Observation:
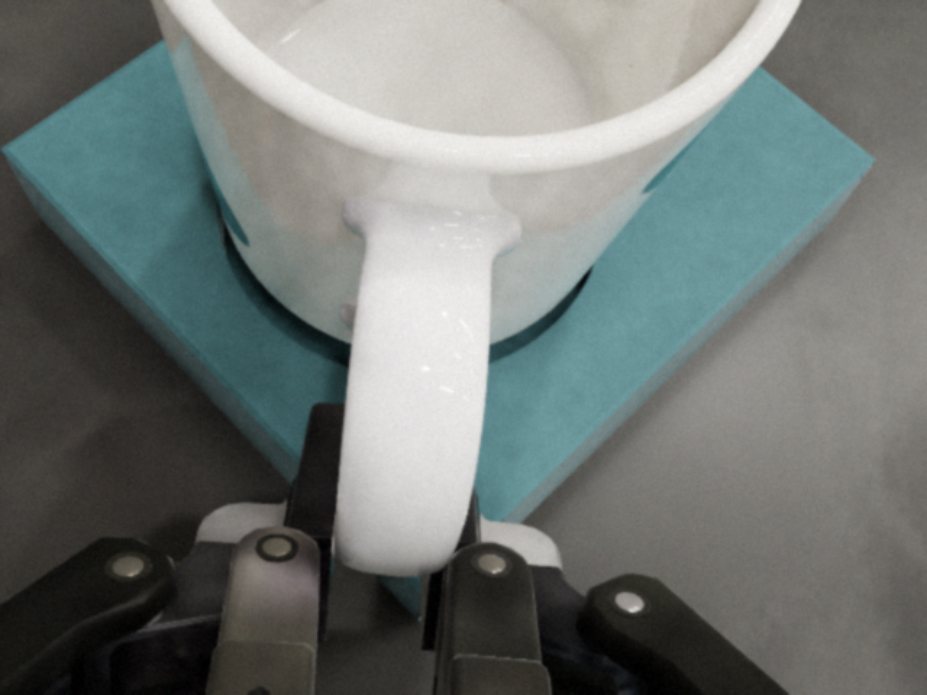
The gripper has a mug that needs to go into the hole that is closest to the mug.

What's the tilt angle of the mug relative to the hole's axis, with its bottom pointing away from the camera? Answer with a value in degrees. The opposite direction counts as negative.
10
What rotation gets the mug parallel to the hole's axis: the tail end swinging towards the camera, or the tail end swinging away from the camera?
away
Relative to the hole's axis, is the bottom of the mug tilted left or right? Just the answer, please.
left
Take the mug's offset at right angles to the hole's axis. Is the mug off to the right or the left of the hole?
It's off to the right.
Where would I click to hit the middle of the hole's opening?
(412, 196)
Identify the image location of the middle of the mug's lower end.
(418, 162)
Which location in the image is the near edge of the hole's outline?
(404, 376)
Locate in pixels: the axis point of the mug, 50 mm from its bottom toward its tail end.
(439, 48)
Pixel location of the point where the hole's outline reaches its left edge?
(217, 187)
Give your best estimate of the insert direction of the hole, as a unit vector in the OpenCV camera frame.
[-0.06, 0.39, 0.92]
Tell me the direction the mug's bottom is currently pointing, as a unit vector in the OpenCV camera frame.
[-0.11, 0.22, 0.97]
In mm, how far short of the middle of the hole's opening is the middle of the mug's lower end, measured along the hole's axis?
13.5 mm
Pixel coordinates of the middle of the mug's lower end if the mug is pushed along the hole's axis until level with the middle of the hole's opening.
(416, 195)
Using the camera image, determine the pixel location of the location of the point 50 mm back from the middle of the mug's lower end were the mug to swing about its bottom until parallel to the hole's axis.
(425, 2)
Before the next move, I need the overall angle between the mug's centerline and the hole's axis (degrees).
11°
